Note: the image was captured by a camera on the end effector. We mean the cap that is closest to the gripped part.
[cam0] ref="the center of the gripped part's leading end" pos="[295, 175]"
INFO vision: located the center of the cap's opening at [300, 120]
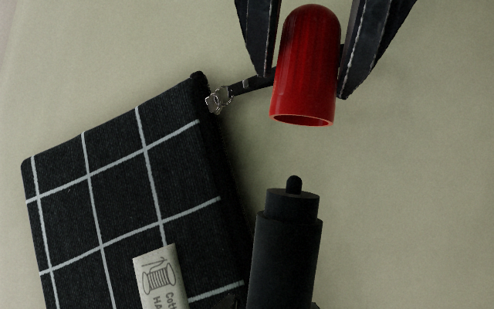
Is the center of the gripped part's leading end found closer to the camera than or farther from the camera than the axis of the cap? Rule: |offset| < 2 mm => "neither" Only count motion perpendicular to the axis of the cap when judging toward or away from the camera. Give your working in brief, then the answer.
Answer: Leading end at [295, 175], cap at [300, 120]
Gap along the axis ≈ 16.9 mm
Pushed straight in, it lands at [302, 116]
Its miss has a component of 4.1 px closer to the camera
Scale that way ≈ 0.57 px/mm
Offset = 4.1 / 0.57 = 7.2 mm
Answer: Closer
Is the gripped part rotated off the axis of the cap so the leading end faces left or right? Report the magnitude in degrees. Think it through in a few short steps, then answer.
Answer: Leading end at [295, 175]
30 mm back along its center line: [282, 277]
If it were straight, that would be at [282, 282]
The difference has a component of 0.9 px left
At about 3.54 px/mm, that's 0.9 / 3.54 = 0.3 mm
Its rear end leans asin(0.3 / 30) = 1° that way, so its leading end points right
Answer: Right, 1°
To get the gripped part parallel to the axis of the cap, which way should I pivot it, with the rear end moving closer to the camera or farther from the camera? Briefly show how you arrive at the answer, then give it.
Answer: Leading end at [295, 175]
30 mm back along its center line: [282, 277]
If it were straight, that would be at [282, 282]
The difference has a component of 2.5 px farther from the camera
At about 0.49 px/mm, that's 2.5 / 0.49 = 5.1 mm
Its rear end leans asin(5.1 / 30) = 10° that way, so its leading end points closer to the camera
Answer: Closer
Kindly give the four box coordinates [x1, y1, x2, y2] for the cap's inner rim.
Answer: [273, 114, 328, 125]
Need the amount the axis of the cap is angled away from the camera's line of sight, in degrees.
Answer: 81°
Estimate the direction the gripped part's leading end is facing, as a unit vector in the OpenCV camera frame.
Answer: [0.12, -0.99, -0.09]
